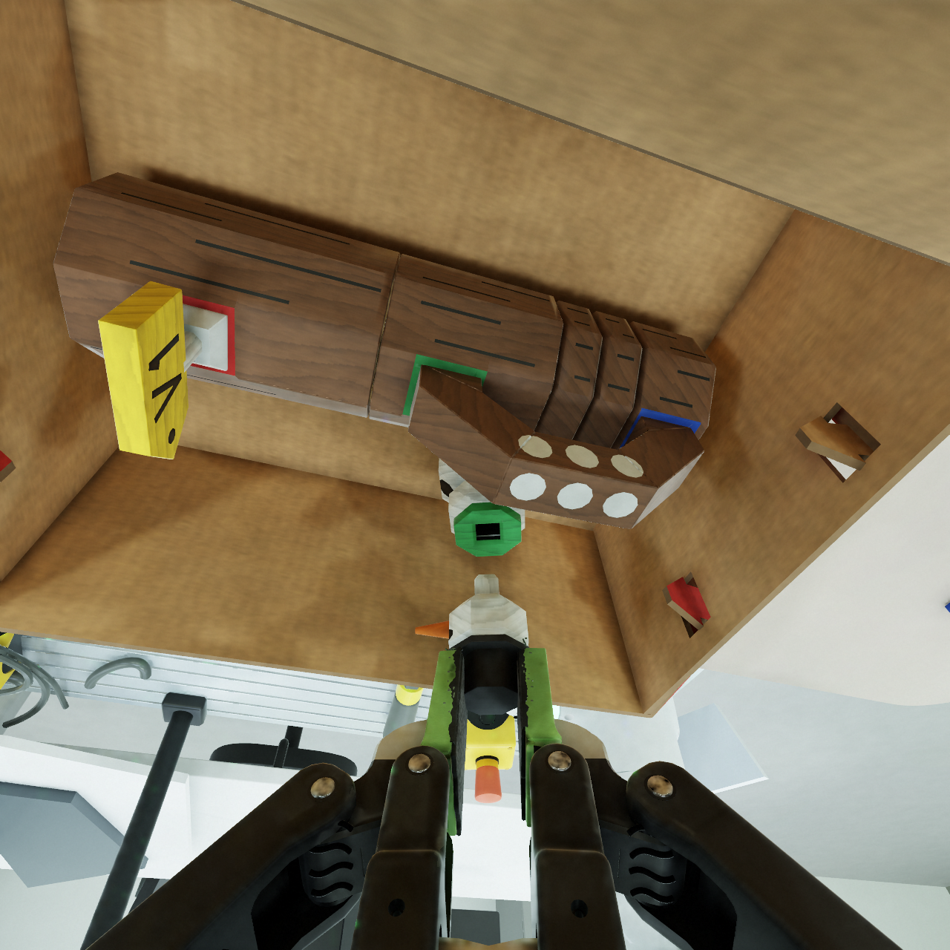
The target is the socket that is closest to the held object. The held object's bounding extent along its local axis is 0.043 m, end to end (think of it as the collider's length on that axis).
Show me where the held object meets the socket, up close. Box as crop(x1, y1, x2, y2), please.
crop(410, 510, 570, 670)
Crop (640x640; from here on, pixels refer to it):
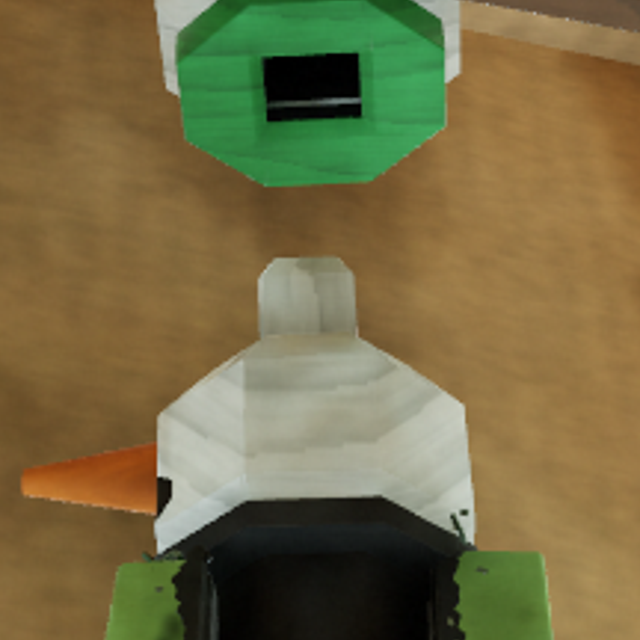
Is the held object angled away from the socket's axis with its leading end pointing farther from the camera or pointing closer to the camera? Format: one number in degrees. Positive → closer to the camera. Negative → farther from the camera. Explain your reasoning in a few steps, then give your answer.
If it were straight, the held object would be seen about 51° from end-on
It's seen about 52° from end-on
Its rear end leans 52 - 51 = 1° farther from the camera, so its leading end points closer to the camera
So: 1
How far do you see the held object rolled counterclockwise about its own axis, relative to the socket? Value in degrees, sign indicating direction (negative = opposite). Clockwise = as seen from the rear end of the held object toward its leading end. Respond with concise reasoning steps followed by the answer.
Across its leading end, its midline runs from (267, 276) to (345, 274)
Matched to the socket, that would run from (267, 277) to (345, 273)
So it's rolled about 1° clockwise
So: -1
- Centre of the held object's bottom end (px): (306, 275)
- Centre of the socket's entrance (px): (312, 97)
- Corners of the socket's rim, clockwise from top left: (254, 61), (366, 55), (369, 132), (261, 138)
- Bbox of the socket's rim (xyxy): [254, 55, 369, 138]
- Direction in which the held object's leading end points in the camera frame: [-0.01, -0.65, 0.76]
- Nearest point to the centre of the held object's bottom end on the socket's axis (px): (321, 271)
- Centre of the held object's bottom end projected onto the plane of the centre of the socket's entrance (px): (299, 100)
